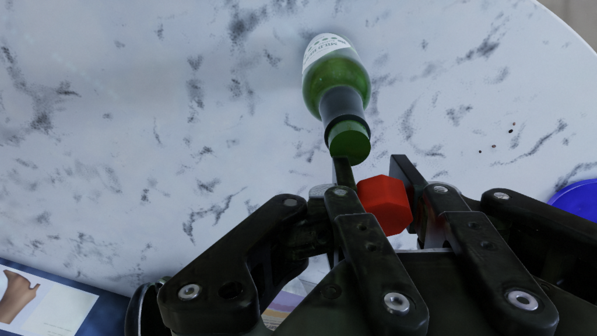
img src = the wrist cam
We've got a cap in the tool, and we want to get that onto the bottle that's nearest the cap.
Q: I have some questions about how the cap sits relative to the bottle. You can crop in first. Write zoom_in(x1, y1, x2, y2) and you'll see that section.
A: zoom_in(290, 100, 460, 270)
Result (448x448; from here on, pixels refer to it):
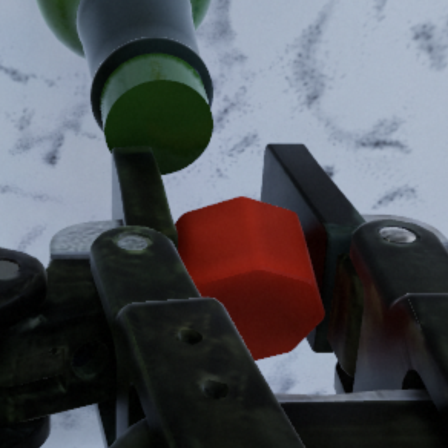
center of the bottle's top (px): [158, 129]
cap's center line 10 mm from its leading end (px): [242, 297]
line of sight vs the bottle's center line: 29.4°
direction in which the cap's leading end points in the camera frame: [0.00, -0.67, 0.74]
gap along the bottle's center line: 27 mm
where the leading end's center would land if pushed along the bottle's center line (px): [205, 165]
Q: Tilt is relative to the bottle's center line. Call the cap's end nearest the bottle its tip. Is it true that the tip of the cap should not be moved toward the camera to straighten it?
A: Yes
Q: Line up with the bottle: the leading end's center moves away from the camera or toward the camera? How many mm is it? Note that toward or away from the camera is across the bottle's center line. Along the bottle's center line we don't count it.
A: toward, 10 mm
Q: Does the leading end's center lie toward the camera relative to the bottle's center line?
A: no
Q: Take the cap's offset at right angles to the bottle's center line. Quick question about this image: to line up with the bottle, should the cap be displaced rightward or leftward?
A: It should be displaced leftward.
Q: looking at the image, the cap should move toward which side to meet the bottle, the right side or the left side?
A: the left side
